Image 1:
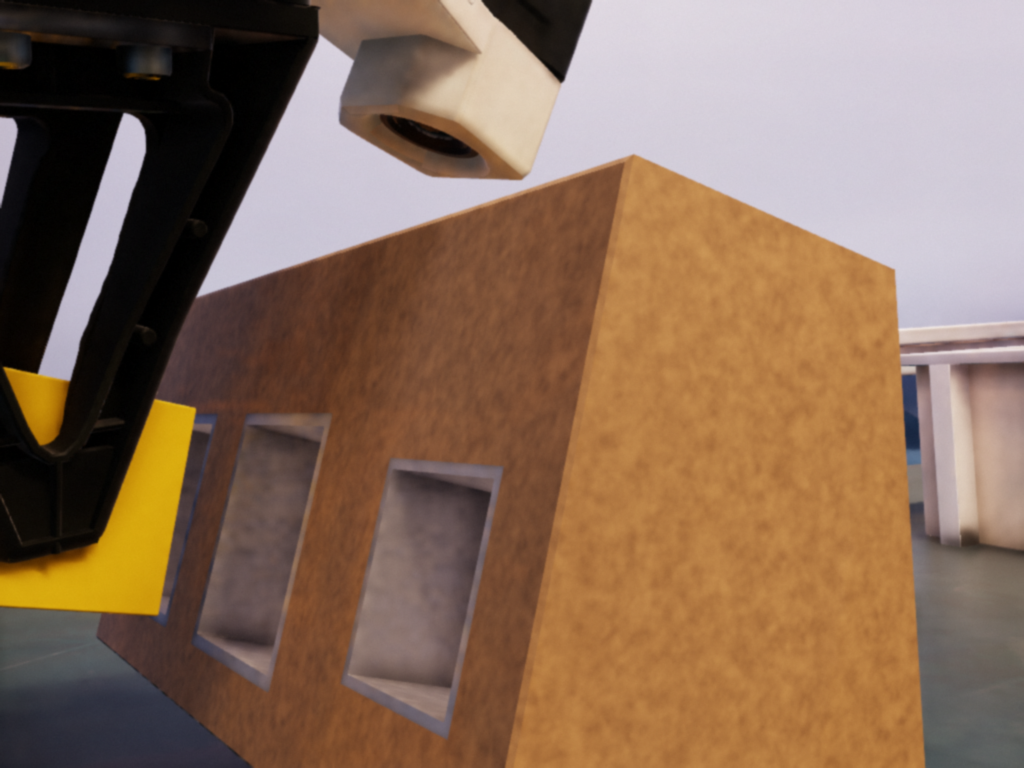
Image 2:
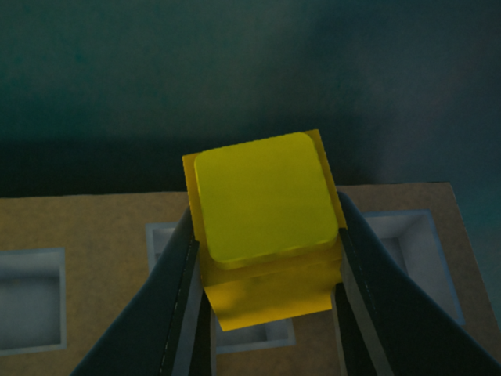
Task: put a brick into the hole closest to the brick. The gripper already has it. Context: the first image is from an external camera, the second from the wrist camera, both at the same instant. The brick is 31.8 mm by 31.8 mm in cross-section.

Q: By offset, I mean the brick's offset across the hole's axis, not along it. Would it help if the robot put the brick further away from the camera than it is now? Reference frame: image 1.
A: No
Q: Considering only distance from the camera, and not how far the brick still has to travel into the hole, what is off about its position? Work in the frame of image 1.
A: It is too far from the camera
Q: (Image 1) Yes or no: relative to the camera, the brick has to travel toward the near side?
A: Yes
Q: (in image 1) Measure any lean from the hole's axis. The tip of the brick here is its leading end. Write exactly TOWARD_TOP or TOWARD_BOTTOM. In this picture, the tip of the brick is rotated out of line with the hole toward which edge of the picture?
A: TOWARD_TOP
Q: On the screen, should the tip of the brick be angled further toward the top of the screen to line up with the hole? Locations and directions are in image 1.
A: No
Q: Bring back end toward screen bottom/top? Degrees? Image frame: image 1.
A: Toward screen top, 2.9°
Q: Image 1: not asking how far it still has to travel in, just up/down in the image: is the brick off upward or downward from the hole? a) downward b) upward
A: b
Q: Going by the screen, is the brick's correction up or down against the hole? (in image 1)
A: The correction is down on the screen.
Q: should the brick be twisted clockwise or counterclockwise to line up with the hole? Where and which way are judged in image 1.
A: clockwise
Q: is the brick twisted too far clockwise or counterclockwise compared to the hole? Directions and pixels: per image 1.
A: counterclockwise
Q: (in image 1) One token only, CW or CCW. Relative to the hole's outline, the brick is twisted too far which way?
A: CCW
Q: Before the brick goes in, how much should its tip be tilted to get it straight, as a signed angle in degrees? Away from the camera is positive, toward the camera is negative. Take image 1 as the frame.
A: -16.8°
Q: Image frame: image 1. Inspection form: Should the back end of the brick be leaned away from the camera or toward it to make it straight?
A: The back end should be leaned 16.8° away from the camera.
